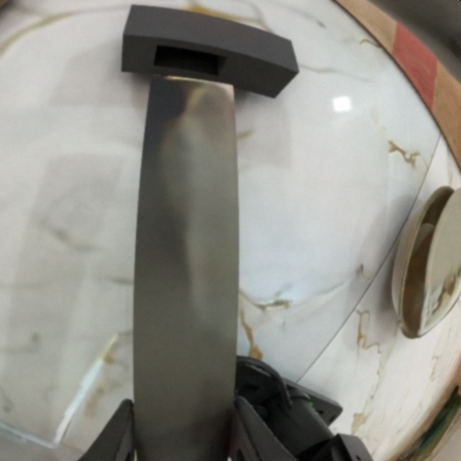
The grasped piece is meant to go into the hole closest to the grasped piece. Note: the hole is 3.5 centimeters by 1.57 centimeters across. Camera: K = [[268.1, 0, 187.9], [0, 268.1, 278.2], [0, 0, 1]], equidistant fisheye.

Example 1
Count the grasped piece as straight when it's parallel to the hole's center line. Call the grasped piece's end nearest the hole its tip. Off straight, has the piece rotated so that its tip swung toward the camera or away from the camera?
Away from the camera
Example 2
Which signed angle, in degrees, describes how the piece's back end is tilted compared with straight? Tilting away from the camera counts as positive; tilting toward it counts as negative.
-2°
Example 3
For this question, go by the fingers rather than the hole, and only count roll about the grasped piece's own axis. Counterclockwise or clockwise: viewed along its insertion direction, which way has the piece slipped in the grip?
It has slipped clockwise in the grip.
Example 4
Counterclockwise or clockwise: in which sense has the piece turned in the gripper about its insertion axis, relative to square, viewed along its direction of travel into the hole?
Clockwise
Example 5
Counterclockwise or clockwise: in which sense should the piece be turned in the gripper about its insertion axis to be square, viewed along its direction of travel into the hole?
Counterclockwise
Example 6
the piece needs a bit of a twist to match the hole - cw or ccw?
cw
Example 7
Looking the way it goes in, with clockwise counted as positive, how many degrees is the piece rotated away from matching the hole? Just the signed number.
-4
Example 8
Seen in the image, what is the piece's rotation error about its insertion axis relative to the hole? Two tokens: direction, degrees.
anticlockwise 4
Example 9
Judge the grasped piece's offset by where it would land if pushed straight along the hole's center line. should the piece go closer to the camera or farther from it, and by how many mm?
farther from the camera, 7.8 mm
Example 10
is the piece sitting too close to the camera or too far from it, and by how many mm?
too close to the camera, 7.8 mm
